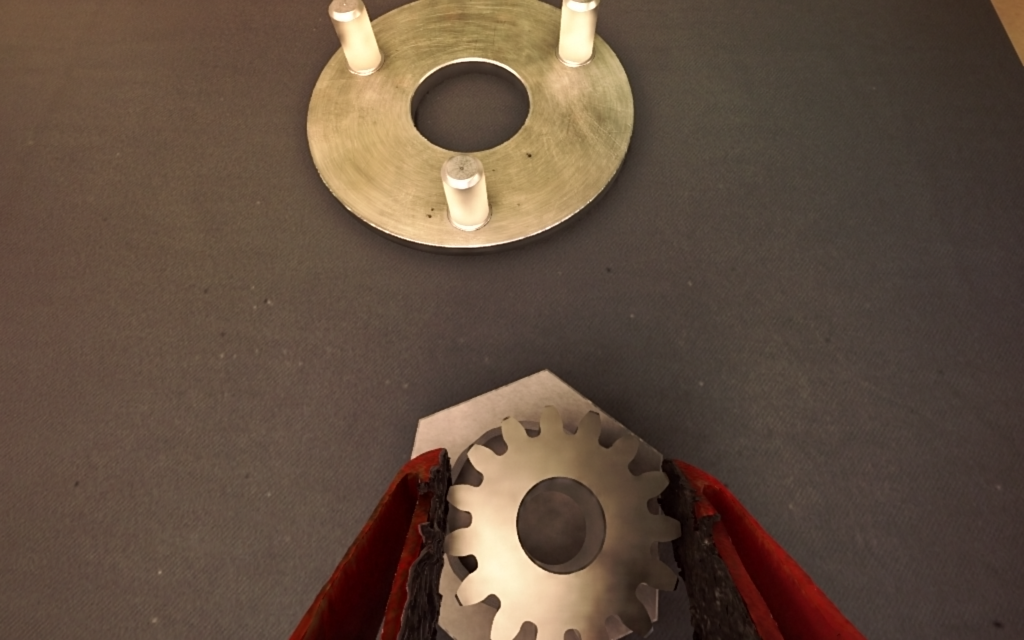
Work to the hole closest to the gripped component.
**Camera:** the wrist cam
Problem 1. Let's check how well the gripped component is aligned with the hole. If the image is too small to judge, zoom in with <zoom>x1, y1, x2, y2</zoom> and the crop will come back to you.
<zoom>360, 270, 730, 640</zoom>
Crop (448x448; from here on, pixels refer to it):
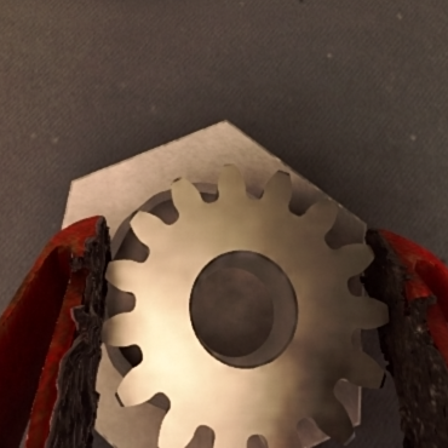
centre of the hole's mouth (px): (205, 293)
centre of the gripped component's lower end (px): (232, 311)
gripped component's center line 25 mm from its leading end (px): (243, 307)
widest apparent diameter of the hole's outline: 238 px
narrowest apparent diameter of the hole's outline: 218 px
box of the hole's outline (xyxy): [96, 182, 314, 419]
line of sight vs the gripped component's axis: 4 degrees

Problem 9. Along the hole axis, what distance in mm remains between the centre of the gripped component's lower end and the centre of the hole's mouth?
Hard to tell when looking along the axis: probably 0 to 12 mm. A look from the side would settle it.
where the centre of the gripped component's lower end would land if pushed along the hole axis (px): (230, 309)
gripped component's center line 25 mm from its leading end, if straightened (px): (243, 321)

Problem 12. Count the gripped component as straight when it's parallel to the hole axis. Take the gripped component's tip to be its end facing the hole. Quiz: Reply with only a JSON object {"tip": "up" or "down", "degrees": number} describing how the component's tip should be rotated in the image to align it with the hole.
{"tip": "up", "degrees": 4}

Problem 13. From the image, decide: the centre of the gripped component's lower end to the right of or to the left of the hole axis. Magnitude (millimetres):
right, 4.9 mm

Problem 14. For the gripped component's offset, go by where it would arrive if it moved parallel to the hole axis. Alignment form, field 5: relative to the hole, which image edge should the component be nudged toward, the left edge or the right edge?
Left edge

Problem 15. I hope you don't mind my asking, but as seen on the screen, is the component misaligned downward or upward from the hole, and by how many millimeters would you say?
Downward, 2.8 mm

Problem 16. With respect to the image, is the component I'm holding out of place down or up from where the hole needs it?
down

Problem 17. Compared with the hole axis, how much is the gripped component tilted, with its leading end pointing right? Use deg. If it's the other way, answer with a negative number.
0
